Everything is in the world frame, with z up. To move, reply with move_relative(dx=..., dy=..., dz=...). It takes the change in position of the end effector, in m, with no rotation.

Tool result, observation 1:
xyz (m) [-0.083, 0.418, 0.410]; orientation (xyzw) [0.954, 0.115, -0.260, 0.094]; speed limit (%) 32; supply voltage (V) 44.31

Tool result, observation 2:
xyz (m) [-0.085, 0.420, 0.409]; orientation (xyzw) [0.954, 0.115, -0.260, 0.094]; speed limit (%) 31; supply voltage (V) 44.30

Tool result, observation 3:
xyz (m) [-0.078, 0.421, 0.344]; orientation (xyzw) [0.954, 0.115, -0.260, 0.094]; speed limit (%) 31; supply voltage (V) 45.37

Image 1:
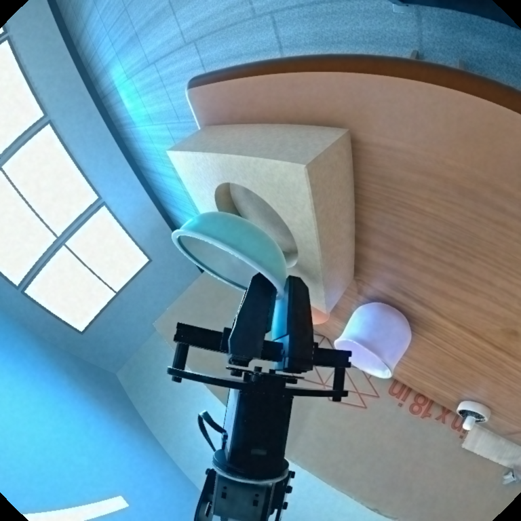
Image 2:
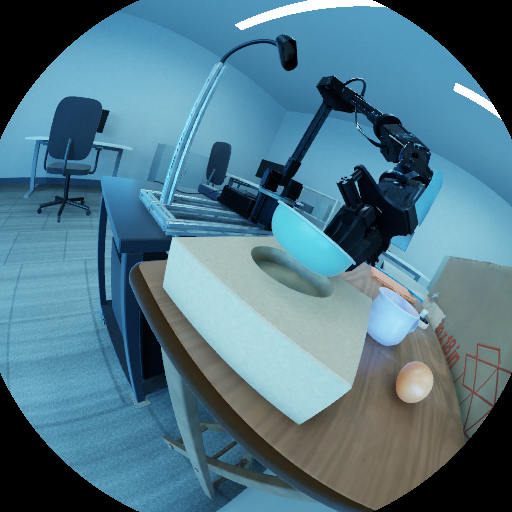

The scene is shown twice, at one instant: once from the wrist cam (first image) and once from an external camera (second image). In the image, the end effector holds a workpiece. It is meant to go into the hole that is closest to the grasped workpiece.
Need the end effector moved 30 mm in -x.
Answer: move_relative(dx=-0.030, dy=0.000, dz=0.000)
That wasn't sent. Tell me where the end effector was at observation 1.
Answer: [-0.083, 0.418, 0.410]
